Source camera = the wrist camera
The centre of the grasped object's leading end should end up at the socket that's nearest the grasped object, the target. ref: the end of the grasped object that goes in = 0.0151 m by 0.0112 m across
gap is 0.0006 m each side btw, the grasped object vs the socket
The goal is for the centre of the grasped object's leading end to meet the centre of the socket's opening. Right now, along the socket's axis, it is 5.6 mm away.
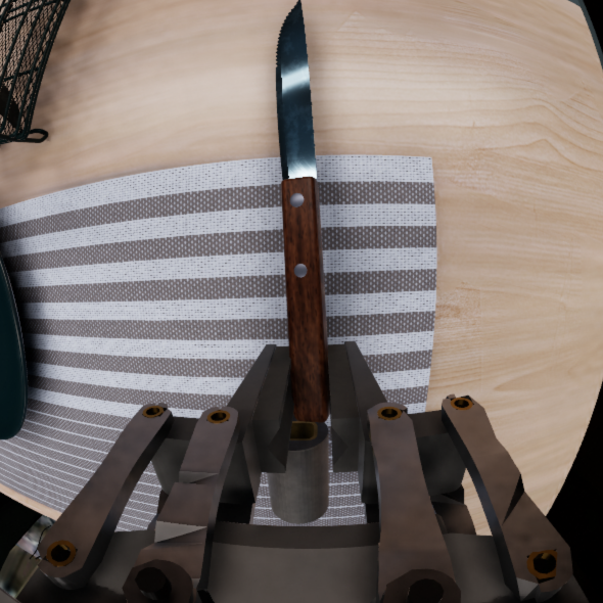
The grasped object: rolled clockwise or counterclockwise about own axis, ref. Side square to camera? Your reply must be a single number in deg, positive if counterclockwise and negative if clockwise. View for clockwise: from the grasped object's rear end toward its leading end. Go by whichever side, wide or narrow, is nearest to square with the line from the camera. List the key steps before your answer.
Across its leading end, its midline runs from (297, 418) to (328, 420)
Square to the camera, that would run from (296, 420) to (328, 418)
So it's rolled about 16° clockwise
Answer: -16

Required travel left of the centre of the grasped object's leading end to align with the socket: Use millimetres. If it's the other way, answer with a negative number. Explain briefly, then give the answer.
Leading end at (312, 419), socket at (295, 430)
Gap along the axis ≈ 5.6 mm
Pushed straight in, it lands at (312, 429)
Its miss has a component of 17.8 px right
Scale that way ≈ 2.33 px/mm
Offset = 17.8 / 2.33 = 7.6 mm
Answer: 7.6

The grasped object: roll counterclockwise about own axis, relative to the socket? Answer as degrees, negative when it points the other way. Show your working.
Across its leading end, its midline runs from (297, 418) to (328, 420)
Matched to the socket, that would run from (296, 419) to (328, 418)
So it's rolled about 14° clockwise
Answer: -14

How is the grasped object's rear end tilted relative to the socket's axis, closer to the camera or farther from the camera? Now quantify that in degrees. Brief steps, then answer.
Leading end at (312, 419)
50 mm back along its center line: (306, 302)
If it were straight, that would be at (308, 305)
The difference has a component of 4.0 px farther from the camera
At about 0.58 px/mm, that's 4.0 / 0.58 = 6.9 mm
Its rear end leans asin(6.9 / 50) = 8° that way, so its leading end points closer to the camera
Answer: 8° farther

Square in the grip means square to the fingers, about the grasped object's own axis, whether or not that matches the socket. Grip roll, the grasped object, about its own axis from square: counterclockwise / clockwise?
clockwise

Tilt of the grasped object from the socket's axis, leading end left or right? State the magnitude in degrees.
1° right

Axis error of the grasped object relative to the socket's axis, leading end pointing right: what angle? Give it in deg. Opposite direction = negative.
1

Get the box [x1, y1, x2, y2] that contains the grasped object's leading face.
[295, 414, 329, 424]

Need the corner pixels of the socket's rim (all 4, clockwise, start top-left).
(277, 422), (314, 422), (313, 438), (274, 438)

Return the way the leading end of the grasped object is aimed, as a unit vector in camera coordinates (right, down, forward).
[0.05, 1.00, 0.01]
